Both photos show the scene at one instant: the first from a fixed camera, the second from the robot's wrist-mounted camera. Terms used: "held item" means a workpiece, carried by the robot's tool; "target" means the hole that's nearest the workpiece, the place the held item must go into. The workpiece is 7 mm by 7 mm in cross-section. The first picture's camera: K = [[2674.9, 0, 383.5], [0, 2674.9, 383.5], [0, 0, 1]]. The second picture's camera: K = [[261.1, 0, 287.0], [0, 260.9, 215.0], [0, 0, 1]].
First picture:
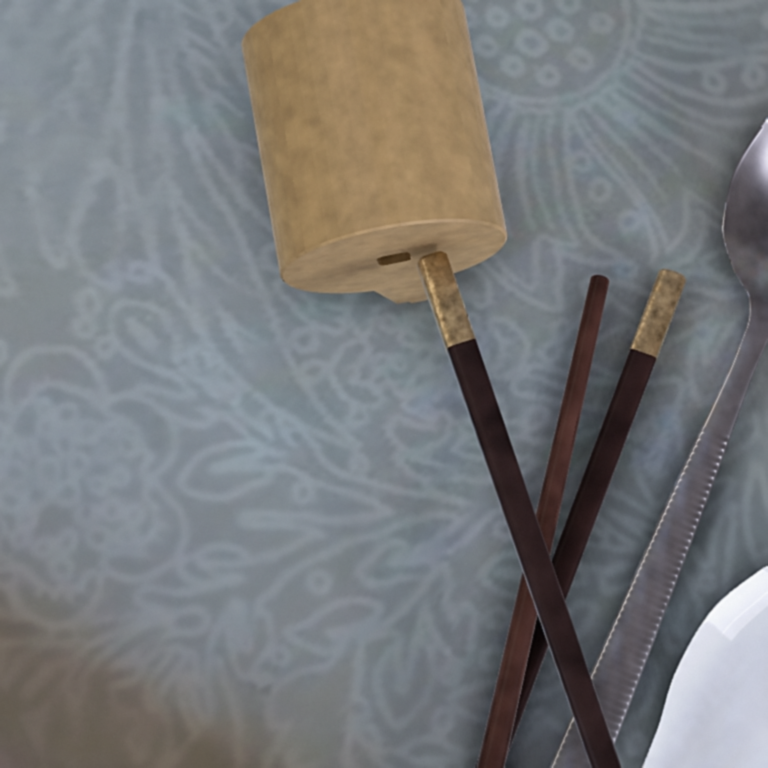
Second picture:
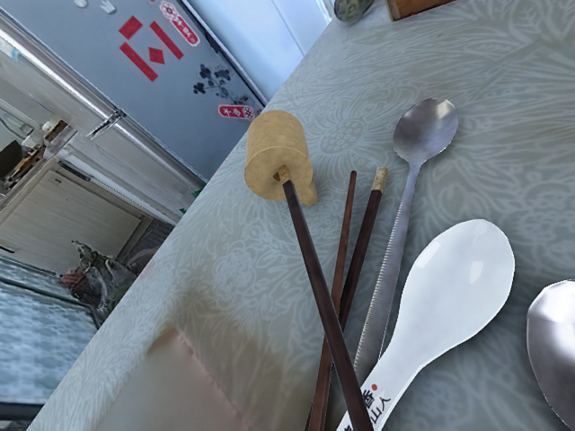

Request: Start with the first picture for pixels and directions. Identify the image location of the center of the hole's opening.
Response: [394, 258]
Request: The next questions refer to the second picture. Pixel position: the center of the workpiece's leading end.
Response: [283, 168]
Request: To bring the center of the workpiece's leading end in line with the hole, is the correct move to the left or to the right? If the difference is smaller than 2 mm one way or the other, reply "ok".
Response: Left
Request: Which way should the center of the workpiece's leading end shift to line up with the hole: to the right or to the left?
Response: Left
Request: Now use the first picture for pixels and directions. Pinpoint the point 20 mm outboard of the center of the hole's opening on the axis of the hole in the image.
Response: [409, 343]
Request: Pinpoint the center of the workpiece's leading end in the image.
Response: [430, 257]
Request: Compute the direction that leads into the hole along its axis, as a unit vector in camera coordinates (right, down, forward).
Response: [-0.17, -0.96, 0.22]
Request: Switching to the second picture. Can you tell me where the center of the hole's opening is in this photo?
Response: [278, 176]
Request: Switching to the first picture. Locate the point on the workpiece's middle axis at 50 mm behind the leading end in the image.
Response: [501, 462]
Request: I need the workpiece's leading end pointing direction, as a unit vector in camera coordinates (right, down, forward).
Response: [-0.31, -0.92, 0.24]
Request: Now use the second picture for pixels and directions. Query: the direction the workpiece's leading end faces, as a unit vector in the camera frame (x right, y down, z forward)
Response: [-0.17, -0.64, 0.75]
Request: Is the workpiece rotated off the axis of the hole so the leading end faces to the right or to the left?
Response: Left
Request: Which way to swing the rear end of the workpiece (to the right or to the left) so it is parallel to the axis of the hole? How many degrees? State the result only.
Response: Left, 6°
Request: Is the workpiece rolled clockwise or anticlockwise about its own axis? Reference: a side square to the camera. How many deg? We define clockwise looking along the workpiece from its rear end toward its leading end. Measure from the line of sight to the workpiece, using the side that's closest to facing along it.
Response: Hard to tell from this view: probably between 10° anticlockwise and 43° anticlockwise. I'd look again from closer, or from another side.
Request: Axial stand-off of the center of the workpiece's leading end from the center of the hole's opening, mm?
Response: 2 mm
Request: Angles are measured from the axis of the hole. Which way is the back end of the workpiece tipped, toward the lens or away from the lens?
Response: Toward the lens
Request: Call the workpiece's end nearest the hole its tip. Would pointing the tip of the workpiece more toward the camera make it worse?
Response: No
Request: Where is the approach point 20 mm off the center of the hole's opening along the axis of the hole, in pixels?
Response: [280, 194]
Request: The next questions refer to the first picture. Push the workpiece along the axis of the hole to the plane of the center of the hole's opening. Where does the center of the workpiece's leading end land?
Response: [428, 246]
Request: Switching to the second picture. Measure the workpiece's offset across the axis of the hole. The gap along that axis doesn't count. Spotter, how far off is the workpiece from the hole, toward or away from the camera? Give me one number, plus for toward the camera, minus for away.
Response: +9 mm
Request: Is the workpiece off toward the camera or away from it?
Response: toward
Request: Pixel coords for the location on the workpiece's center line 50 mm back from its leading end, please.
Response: [296, 211]
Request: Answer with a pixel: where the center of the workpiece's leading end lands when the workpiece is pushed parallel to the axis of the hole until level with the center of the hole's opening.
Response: [283, 166]
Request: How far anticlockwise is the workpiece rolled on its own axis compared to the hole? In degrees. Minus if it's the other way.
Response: -8
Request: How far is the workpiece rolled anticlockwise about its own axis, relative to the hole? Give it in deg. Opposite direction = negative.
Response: -8
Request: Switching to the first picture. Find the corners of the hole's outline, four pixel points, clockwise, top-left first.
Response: [375, 258], [408, 251], [412, 259], [380, 266]
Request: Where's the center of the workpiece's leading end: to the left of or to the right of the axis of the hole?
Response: Right
